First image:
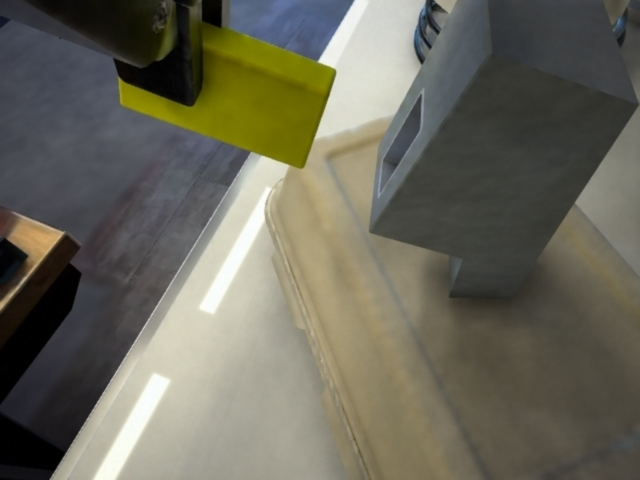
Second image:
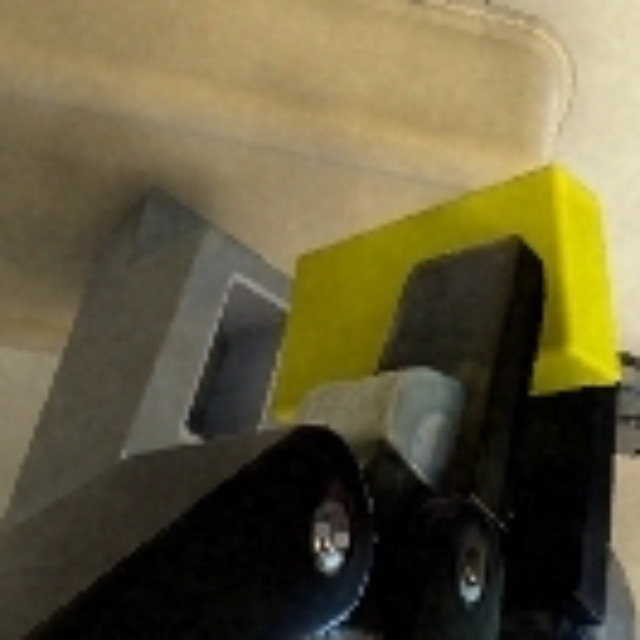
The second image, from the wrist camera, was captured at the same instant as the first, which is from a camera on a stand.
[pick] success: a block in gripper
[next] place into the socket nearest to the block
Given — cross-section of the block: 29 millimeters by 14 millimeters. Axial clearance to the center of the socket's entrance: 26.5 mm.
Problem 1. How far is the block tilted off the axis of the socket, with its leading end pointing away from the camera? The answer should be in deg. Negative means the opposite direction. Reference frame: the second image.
-3
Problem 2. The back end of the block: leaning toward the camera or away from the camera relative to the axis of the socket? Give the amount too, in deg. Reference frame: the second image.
Away, 3 degrees
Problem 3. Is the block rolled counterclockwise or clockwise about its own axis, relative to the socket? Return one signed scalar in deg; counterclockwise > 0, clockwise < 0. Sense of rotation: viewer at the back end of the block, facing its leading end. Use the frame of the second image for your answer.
7
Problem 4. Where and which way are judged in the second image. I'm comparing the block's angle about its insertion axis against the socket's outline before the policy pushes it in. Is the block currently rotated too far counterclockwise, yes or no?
Yes.
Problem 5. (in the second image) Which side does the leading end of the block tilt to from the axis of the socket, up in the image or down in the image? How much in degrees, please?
Up, 3 degrees
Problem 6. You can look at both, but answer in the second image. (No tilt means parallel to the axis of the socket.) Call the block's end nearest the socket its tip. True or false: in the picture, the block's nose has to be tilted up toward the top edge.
False
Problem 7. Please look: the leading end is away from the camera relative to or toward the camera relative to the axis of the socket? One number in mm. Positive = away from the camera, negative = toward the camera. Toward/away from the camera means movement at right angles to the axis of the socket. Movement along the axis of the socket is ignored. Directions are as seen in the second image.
-4.2
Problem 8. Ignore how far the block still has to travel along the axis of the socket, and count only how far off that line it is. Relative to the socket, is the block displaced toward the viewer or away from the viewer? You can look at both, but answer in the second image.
Toward the viewer
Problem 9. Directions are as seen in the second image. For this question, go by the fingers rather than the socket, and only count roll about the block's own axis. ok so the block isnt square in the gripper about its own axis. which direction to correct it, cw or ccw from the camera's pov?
cw
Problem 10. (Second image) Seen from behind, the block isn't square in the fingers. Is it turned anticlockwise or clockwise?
anticlockwise
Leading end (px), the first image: (319, 122)
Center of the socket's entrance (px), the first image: (399, 146)
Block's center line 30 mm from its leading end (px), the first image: (223, 87)
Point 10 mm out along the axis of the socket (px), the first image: (369, 137)
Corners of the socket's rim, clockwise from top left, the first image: (421, 91), (420, 130), (379, 195), (382, 159)
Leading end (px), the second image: (309, 343)
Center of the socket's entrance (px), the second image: (241, 365)
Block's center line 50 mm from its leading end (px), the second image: (539, 279)
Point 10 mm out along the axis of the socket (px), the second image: (271, 355)
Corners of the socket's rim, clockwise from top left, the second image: (233, 278), (289, 312), (249, 462), (183, 428)
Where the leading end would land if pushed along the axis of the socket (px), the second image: (225, 372)
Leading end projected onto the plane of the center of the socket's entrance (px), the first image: (402, 147)
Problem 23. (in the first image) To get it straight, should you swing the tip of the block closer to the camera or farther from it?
farther
